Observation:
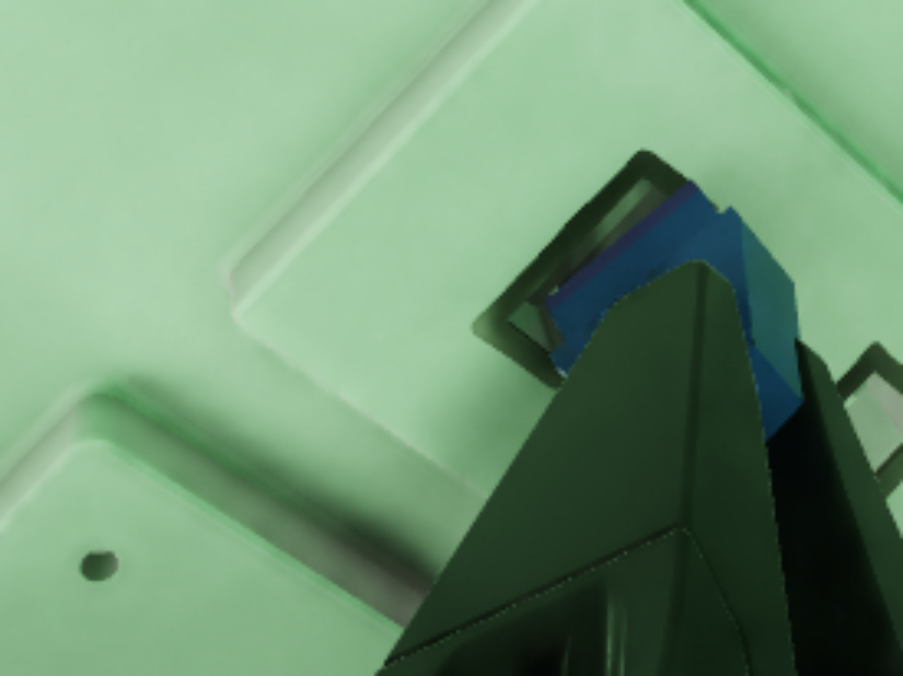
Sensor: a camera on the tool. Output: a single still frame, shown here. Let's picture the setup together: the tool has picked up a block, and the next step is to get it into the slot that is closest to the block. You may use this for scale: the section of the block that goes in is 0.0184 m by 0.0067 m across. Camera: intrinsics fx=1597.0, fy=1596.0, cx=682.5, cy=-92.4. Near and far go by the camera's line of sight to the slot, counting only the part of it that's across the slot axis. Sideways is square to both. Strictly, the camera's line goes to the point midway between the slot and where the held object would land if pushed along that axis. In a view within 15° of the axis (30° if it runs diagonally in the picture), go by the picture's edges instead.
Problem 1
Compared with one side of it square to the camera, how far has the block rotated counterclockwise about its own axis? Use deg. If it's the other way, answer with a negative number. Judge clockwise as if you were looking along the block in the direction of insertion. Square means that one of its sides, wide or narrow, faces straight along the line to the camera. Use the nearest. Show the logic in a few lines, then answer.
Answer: Across its leading end, its midline runs from [562, 321] to [709, 199]
Square to the camera, that would run from [555, 312] to [716, 208]
So it's rolled about 8° counterclockwise
Answer: 8
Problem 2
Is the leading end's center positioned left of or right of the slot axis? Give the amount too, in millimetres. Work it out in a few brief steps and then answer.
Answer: Leading end at [636, 260], slot at [600, 270]
Gap along the axis ≈ 1.8 mm
Pushed straight in, it lands at [631, 251]
Its miss has a component of 36.5 px right
Scale that way ≈ 10.34 px/mm
Offset = 36.5 / 10.34 = 3.5 mm
Answer: right, 3.5 mm
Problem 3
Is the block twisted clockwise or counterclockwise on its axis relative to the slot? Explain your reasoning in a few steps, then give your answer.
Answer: Across its leading end, its midline runs from [562, 321] to [709, 199]
Matched to the slot, that would run from [571, 329] to [701, 191]
So it's rolled about 8° clockwise
Answer: clockwise
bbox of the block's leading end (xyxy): [542, 177, 727, 342]
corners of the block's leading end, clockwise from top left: [542, 300], [691, 177], [727, 220], [582, 342]
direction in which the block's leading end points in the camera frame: [-0.33, -0.30, 0.90]
